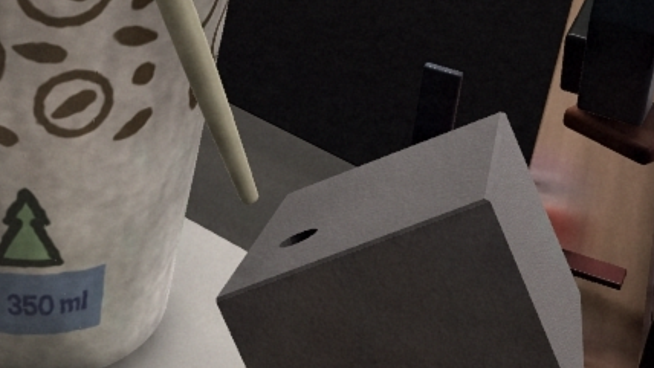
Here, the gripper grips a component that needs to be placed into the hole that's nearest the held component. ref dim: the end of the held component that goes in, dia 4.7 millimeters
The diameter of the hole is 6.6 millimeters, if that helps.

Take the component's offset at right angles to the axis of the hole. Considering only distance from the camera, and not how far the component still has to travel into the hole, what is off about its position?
It is too close to the camera
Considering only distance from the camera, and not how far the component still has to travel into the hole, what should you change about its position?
Move it farther from the camera
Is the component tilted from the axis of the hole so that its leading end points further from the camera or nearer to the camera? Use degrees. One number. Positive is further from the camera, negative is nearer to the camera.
7
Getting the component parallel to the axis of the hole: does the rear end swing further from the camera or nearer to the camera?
further
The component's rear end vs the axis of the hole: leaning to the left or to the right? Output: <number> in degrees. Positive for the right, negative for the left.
4
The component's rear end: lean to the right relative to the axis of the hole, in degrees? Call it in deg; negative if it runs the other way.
4
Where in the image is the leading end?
(251, 201)
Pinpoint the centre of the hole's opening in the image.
(297, 238)
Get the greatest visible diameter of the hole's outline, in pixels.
43
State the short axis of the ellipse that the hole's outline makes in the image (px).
9
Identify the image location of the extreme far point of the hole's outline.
(296, 234)
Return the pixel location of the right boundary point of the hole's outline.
(317, 229)
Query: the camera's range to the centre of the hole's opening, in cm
21.7 cm
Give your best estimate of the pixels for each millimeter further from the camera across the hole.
1.3
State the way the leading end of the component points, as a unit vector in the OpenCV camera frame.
[0.33, 0.91, 0.26]
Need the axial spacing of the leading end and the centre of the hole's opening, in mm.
9
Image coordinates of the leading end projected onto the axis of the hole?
(275, 187)
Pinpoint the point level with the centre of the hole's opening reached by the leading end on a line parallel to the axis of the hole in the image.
(273, 252)
